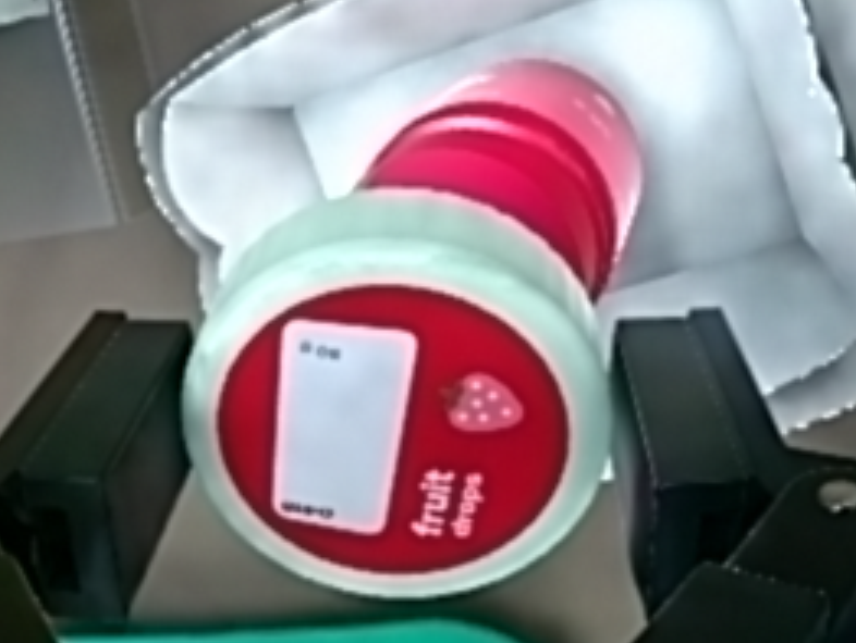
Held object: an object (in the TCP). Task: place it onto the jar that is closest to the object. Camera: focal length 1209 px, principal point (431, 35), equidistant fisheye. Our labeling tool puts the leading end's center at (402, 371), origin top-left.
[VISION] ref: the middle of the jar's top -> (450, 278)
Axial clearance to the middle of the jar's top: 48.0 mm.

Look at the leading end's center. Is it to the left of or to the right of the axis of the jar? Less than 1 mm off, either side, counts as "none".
Right
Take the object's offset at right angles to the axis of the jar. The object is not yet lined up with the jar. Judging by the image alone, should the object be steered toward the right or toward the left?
Toward the left
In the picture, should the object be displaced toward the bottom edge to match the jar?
Yes
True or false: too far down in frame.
False
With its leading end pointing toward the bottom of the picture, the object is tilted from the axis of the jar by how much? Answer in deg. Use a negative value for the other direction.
-5.9
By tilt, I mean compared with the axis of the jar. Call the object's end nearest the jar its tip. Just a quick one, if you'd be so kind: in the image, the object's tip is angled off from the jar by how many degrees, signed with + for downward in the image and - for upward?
-5.9°
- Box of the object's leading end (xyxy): [204, 187, 601, 526]
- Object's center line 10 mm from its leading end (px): (397, 409)
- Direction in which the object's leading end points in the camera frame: [0.04, -0.25, 0.97]
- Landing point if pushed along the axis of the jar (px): (478, 260)
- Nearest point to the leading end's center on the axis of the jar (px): (368, 391)
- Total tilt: 13.8 deg
